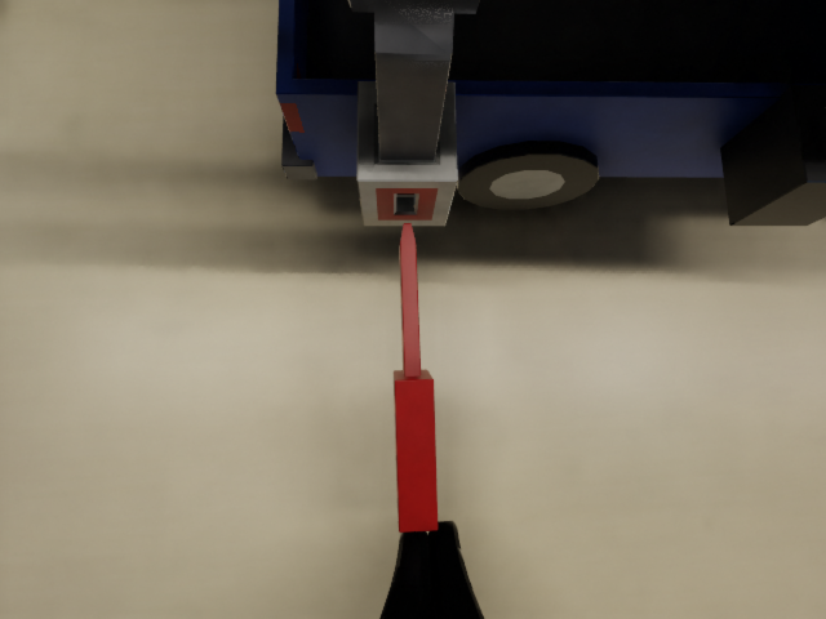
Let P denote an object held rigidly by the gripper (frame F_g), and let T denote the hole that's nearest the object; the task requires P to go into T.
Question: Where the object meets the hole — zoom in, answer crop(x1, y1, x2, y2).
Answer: crop(310, 170, 480, 340)
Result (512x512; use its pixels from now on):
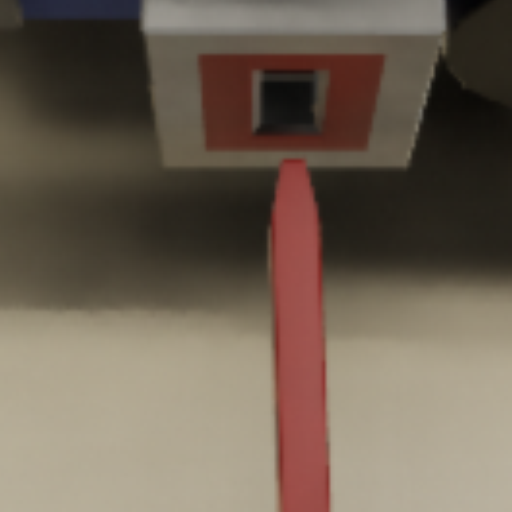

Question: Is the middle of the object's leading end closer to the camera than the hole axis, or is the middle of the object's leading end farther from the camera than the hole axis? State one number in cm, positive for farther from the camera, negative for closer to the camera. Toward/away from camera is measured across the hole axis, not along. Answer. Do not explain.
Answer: 0.54

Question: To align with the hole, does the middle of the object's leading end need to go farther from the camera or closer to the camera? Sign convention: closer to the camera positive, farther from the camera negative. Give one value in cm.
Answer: 0.54

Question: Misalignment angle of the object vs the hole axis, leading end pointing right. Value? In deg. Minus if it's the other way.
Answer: -1

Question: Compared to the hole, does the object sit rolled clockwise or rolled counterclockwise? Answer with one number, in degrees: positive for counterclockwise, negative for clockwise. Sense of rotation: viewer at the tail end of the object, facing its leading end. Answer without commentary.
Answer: 0

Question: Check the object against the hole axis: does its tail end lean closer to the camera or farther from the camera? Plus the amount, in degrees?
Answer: 11° farther

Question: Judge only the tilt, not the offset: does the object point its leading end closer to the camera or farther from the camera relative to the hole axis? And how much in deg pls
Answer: 11° closer
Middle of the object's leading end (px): [291, 163]
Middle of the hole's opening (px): [288, 103]
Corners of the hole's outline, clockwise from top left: [259, 72], [324, 73], [315, 132], [256, 131]
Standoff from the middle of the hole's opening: 0.31 cm
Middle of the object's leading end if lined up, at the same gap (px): [289, 141]
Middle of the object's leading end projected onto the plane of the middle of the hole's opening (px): [291, 127]
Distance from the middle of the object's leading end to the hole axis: 0.54 cm
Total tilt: 11°
